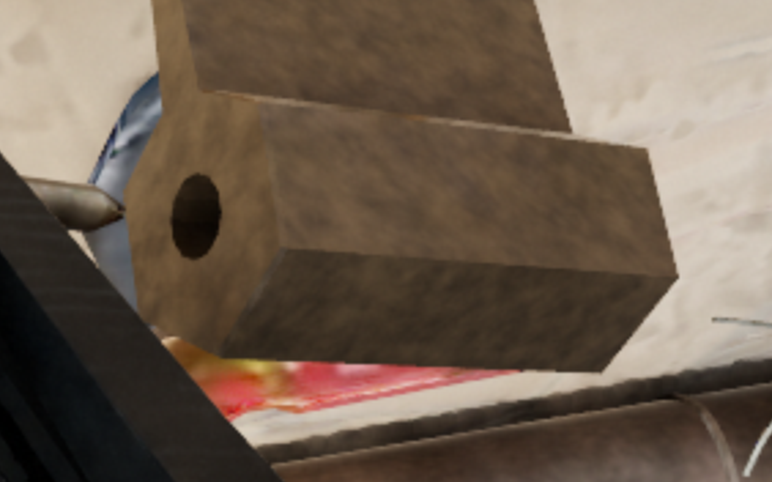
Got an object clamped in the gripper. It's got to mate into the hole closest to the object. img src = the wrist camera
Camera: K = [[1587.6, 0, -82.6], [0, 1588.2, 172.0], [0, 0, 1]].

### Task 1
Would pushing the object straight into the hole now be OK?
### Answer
Yes. It's lined up and straight, so slide it straight in.

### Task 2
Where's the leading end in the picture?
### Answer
[121, 212]

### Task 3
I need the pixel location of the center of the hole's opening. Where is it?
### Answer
[195, 216]

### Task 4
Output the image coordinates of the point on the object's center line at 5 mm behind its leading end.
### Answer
[70, 206]

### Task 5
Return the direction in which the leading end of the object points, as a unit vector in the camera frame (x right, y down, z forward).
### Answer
[0.91, 0.12, 0.40]

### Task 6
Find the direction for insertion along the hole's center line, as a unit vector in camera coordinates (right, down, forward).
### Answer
[0.91, 0.08, 0.41]

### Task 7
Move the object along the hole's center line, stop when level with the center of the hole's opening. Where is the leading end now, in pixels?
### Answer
[192, 218]

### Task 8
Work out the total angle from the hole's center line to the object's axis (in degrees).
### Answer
2°
